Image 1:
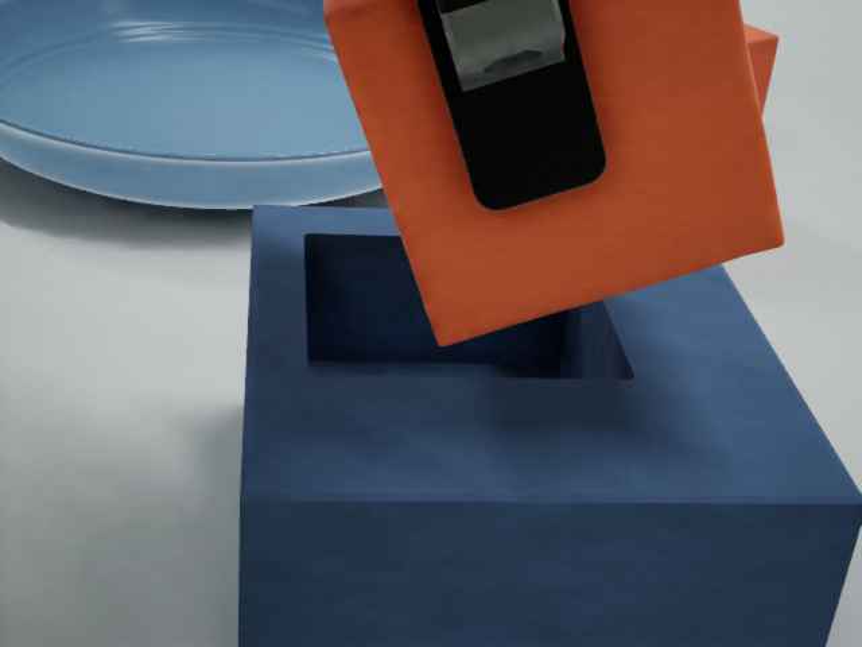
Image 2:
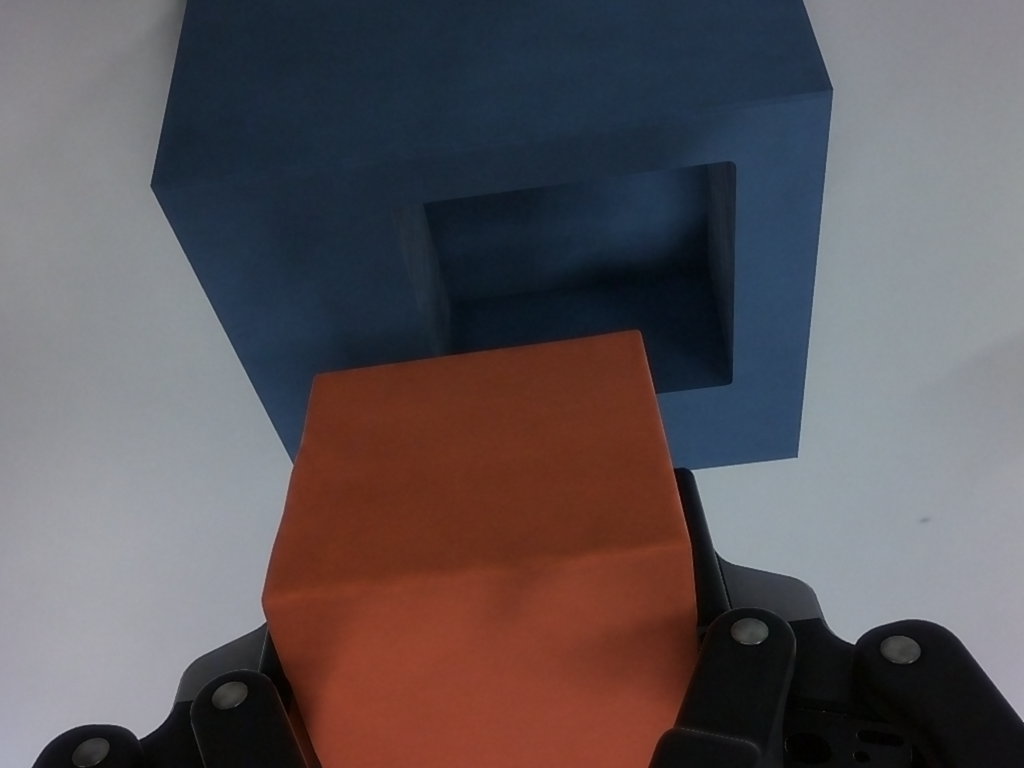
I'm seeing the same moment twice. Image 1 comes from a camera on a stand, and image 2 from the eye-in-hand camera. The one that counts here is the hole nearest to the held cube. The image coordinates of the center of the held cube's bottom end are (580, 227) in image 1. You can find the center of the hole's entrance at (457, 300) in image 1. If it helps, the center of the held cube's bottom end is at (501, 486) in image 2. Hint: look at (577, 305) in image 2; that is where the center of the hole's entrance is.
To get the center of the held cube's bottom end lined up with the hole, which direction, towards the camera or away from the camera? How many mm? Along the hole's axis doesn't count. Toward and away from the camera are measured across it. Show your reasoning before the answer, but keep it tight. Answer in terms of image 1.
Image 1: leading end at (580, 227), hole at (457, 300)
Image 2: leading end at (501, 486), hole at (577, 305)
Let g be the gap along the axis, d the offset away from image 1's camera, and s the offset to the right in image 1
s ≈ 22.7 mm
In image 1 it looks 16.2 mm out along the axis: 0.88 g + 0.47 d - 0.02 s = 16.2
In image 2 it looks -18.5 mm across the axis (right is positive): 0.98 d - 0.18 s = -18.5
Solving: g = 26.8 mm, d = -14.7 mm
So: away, 14.7 mm
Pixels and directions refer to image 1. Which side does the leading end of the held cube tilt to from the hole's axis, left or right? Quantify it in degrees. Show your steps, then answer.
Leading end at (580, 227)
10 mm back along its center line: (569, 181)
If it were straight, that would be at (587, 179)
The difference has a component of 18.5 px left
At about 5.37 px/mm, that's 18.5 / 5.37 = 3.4 mm
Its back end leans asin(3.4 / 10) = 20° that way, so its leading end points right
So: right, 20 deg
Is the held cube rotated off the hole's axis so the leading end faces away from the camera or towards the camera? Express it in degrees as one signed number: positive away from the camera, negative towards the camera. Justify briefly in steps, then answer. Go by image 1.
If it were straight, the held cube would be seen about 65° from end-on
It's seen about 63° from end-on
Its back end leans 65 - 63 = 2° towards the camera, so its leading end points away from the camera
So: +2
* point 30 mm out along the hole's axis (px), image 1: (470, 169)
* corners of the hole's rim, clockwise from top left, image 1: (303, 233), (577, 241), (636, 379), (308, 374)
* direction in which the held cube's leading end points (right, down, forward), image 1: [0.27, 0.83, 0.48]
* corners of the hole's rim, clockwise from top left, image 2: (388, 207), (736, 159), (732, 384), (452, 419)
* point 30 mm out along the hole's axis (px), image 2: (591, 431)
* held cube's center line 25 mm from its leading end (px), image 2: (504, 572)
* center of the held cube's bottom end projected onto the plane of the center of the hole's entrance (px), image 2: (495, 377)
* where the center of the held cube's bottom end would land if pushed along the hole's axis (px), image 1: (562, 348)
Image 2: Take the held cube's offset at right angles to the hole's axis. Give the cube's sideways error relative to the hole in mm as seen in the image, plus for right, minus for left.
-17.5 mm
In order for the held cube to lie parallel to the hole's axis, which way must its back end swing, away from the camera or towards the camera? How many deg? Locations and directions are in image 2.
away, 20 deg
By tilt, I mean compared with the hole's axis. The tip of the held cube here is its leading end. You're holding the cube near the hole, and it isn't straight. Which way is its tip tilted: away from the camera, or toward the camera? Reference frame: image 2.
away
